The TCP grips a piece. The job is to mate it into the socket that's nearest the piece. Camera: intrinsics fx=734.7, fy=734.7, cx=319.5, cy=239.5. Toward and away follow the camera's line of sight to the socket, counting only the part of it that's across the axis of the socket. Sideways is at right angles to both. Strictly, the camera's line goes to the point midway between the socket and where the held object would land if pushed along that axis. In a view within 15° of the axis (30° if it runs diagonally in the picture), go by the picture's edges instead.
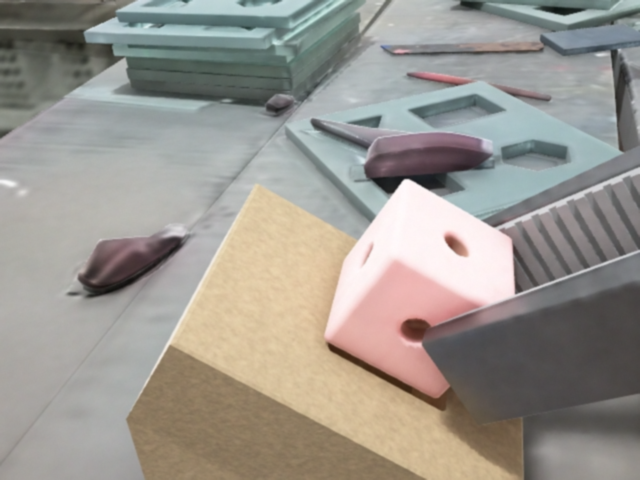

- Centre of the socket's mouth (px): [395, 334]
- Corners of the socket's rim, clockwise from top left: [350, 265], [453, 322], [445, 413], [326, 349]
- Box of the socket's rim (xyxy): [326, 265, 453, 413]
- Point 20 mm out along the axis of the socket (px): [442, 281]
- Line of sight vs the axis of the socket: 52 degrees
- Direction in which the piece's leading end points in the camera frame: [-0.46, 0.67, 0.58]
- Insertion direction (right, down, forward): [-0.46, 0.66, 0.59]

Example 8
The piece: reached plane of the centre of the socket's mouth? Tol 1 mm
Yes
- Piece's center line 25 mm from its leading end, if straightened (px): [446, 258]
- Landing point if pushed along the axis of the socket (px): [386, 328]

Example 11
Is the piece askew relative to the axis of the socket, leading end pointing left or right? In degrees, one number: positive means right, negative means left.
0

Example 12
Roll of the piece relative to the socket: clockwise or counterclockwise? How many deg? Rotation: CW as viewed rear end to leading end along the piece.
Counterclockwise, 1 degree

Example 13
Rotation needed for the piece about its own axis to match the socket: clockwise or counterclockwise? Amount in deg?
Clockwise, 1 degree

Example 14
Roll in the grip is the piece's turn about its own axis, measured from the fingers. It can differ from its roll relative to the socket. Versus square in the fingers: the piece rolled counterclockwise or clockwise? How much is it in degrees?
Counterclockwise, 8 degrees

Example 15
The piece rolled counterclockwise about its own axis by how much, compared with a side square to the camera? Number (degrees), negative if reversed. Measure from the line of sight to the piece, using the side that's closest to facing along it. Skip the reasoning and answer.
+20
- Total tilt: 1 degree
